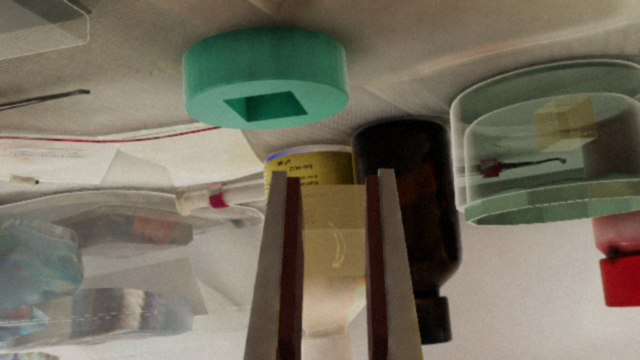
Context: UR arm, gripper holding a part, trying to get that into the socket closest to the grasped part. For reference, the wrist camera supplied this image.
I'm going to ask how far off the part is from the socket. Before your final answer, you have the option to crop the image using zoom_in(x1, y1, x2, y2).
zoom_in(190, 0, 550, 360)
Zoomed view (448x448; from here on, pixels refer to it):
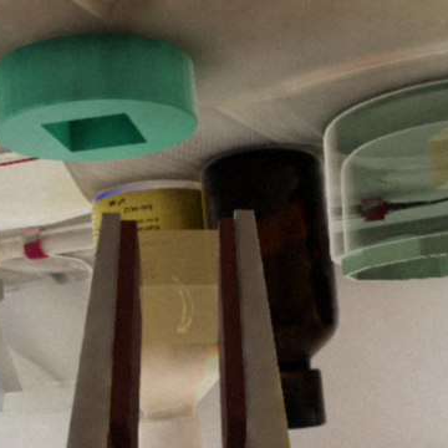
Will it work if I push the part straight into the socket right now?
Not yet. Tilt the part's rear end 4.5 deg right and 29.5 deg to the far side, pivoting on its leading end. Turn it 10.7 deg counterclockwise, as seen from its rear end. Shift the part 15.7 mm left and 5.2 mm to the far side. Then slide it straight in.
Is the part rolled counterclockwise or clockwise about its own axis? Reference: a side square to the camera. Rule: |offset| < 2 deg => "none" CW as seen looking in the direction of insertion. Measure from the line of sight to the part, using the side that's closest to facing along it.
none
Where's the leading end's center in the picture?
(178, 260)
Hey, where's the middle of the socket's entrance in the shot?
(96, 133)
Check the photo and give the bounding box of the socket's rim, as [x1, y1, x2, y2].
[39, 112, 147, 152]
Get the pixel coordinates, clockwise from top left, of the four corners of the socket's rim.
(39, 124), (125, 112), (147, 142), (71, 152)
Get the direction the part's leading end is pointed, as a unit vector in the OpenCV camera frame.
[0.00, -0.76, 0.65]
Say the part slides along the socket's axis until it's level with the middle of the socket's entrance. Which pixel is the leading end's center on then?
(167, 121)
